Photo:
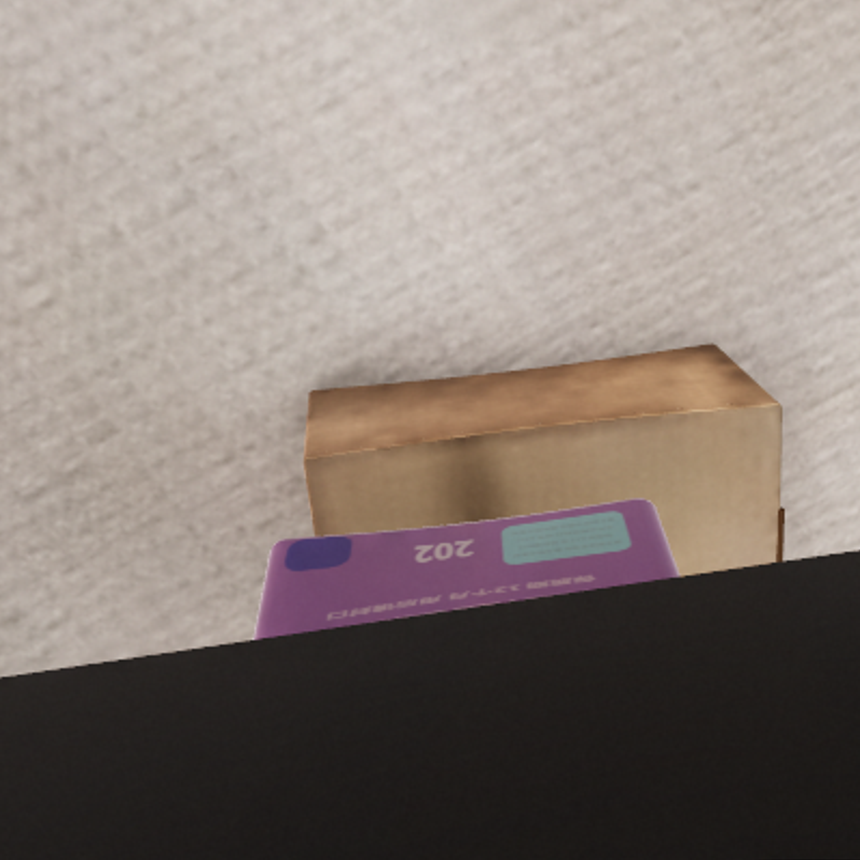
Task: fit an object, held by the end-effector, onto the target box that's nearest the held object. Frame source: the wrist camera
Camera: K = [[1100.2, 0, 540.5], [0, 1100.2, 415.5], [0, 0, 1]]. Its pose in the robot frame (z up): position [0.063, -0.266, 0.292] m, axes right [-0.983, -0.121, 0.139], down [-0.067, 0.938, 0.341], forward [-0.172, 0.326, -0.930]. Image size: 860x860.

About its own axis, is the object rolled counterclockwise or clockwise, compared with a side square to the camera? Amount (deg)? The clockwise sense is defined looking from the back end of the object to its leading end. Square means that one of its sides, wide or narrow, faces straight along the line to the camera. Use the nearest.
counterclockwise, 6°

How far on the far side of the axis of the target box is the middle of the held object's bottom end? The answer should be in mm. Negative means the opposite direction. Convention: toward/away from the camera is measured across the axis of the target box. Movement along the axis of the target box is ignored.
-27.8

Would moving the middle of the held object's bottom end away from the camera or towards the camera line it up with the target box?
away

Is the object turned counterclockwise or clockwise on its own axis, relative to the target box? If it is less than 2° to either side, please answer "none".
counterclockwise

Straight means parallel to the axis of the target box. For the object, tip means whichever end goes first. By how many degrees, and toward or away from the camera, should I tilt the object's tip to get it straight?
4 degrees, away from the camera.

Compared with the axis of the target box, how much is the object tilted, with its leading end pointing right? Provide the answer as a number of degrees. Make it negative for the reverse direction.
4

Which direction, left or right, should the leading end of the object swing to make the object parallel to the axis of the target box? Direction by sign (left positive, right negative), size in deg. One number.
4

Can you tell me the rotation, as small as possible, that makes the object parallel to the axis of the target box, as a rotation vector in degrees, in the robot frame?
[5, -3, 0]

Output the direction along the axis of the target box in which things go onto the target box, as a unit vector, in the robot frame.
[0.00, 0.00, -1.00]

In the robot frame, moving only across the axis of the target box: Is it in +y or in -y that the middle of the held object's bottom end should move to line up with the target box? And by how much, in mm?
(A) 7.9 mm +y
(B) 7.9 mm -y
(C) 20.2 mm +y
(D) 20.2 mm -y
C

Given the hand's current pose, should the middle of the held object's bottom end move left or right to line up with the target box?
right

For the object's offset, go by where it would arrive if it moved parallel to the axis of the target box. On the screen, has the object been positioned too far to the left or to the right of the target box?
It has been positioned too far to the left.
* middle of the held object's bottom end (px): (485, 645)
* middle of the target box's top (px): (562, 597)
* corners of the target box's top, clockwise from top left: (301, 454), (788, 400), (783, 717), (351, 780)
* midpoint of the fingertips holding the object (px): (484, 712)
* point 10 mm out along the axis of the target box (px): (568, 617)
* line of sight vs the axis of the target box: 31°
